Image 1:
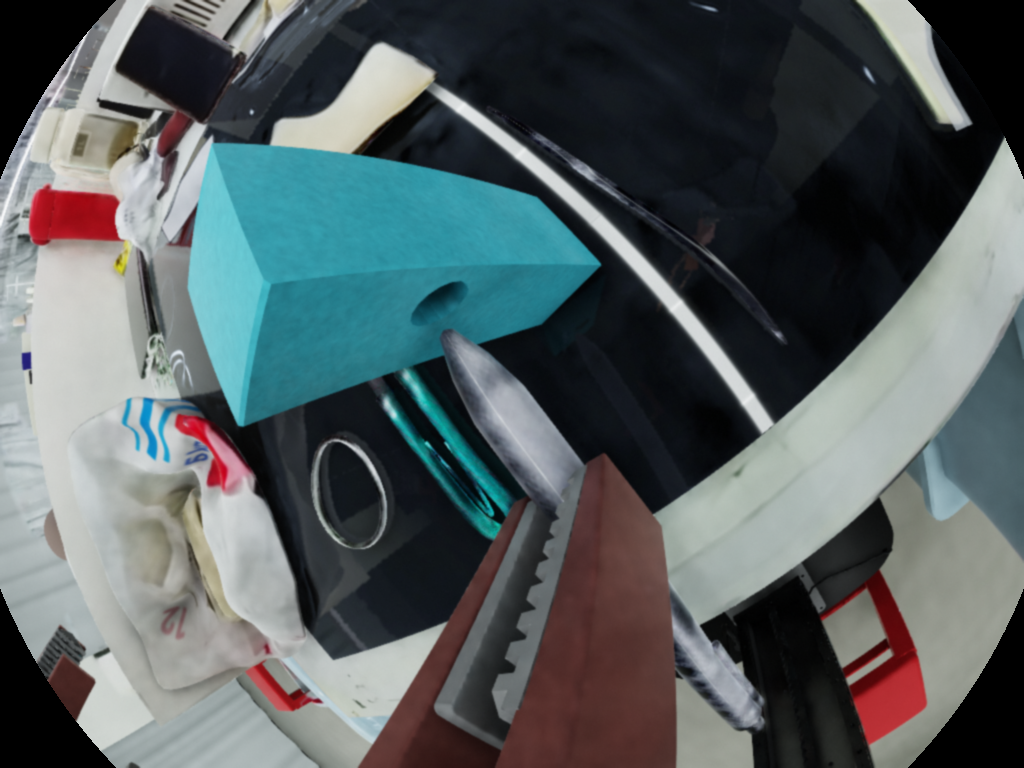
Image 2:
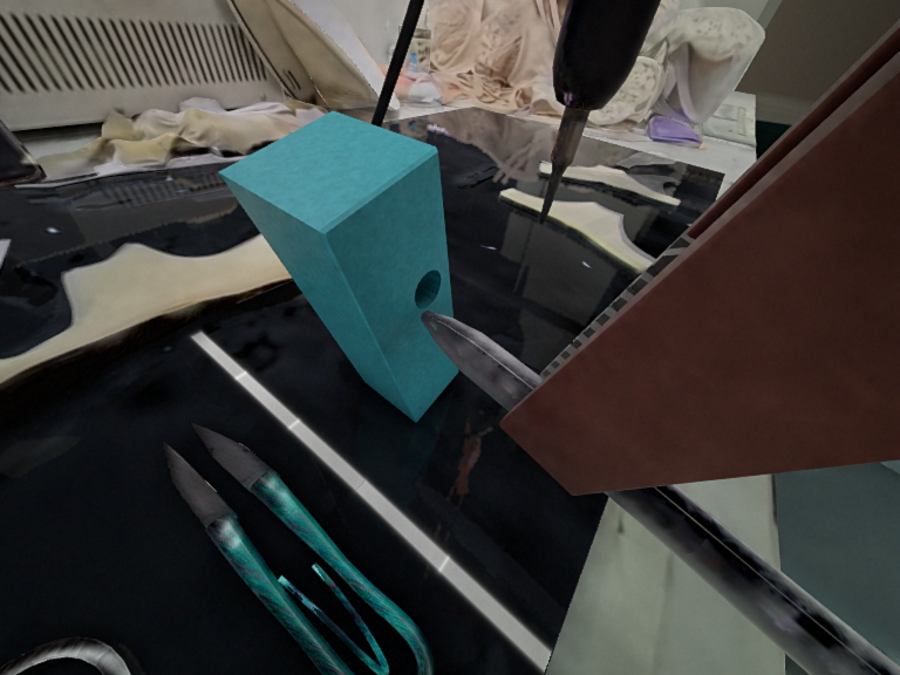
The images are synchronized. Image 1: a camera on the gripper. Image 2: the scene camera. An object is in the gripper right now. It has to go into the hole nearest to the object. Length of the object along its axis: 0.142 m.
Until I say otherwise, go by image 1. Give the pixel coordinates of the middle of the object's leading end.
[442, 329]
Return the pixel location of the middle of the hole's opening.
[440, 304]
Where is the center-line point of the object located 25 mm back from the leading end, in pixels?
[530, 445]
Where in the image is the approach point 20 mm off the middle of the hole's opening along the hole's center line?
[516, 403]
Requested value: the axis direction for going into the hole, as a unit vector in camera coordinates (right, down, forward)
[-0.61, -0.78, 0.13]
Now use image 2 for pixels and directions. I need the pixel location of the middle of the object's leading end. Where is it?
[421, 313]
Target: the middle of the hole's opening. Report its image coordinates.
[428, 289]
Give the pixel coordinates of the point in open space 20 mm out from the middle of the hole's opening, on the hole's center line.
[493, 327]
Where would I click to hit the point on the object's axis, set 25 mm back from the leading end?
[497, 375]
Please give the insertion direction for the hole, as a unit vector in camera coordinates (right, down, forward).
[-0.78, -0.49, 0.37]
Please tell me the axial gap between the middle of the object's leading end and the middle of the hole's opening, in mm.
1.7
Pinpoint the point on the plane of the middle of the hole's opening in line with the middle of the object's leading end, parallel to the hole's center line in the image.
[417, 310]
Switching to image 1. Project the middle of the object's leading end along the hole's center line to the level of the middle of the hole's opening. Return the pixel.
[437, 322]
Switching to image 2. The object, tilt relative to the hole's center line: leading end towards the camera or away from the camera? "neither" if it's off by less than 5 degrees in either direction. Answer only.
neither
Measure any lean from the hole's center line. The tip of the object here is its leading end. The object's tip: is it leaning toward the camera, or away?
toward
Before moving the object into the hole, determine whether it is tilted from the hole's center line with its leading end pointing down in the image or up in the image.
up
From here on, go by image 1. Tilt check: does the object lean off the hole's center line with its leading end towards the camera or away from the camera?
towards
